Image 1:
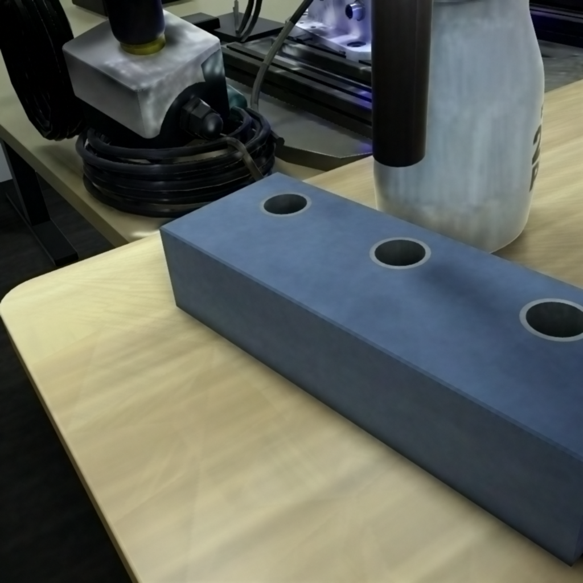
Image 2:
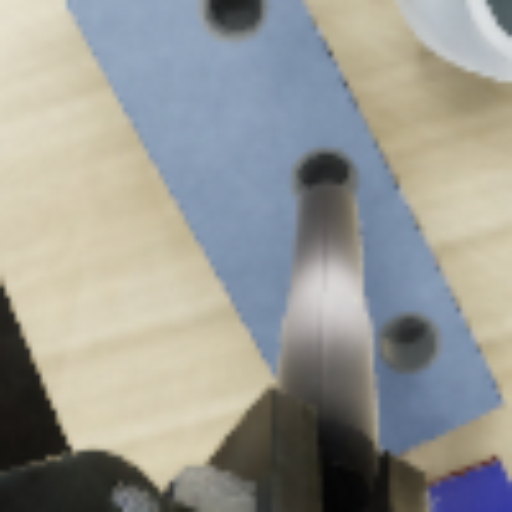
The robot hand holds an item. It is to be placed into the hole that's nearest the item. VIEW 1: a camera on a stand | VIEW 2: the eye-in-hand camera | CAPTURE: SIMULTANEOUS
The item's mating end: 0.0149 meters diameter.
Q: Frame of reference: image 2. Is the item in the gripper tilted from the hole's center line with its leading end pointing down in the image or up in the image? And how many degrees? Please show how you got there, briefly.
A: Leading end at (327, 210)
50 mm back along its center line: (326, 298)
If it were straight, that would be at (333, 271)
The difference has a component of 27.4 px down in the image
At about 4.77 px/mm, that's 27.4 / 4.77 = 5.7 mm
Its rear end leans asin(5.7 / 50) = 7° that way, so its leading end points up in the image
=> 7 degrees up
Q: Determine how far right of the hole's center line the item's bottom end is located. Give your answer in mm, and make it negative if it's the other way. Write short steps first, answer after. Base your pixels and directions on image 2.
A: Leading end at (327, 210), hole at (325, 181)
Gap along the axis ≈ 32.4 mm
Pushed straight in, it lands at (324, 180)
Its miss has a component of 0.9 px left
Scale that way ≈ 3.71 px/mm
Offset = 0.9 / 3.71 = 0.2 mm
=> -0.2
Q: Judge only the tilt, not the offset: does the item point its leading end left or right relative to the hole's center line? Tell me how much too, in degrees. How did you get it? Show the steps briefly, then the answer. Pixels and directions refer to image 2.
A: Leading end at (327, 210)
50 mm back along its center line: (326, 298)
If it were straight, that would be at (333, 271)
The difference has a component of 6.8 px left
At about 5.01 px/mm, that's 6.8 / 5.01 = 1.4 mm
Its rear end leans asin(1.4 / 50) = 2° that way, so its leading end points right
=> 2 degrees right
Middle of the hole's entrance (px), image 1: (399, 252)
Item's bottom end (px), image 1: (398, 154)
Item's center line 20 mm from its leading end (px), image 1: (400, 87)
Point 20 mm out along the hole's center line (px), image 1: (399, 194)
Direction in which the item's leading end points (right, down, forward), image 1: [0.08, 0.75, 0.65]
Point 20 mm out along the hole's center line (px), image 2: (327, 198)
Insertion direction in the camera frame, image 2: [0.01, -0.29, 0.96]
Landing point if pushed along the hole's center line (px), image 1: (399, 252)
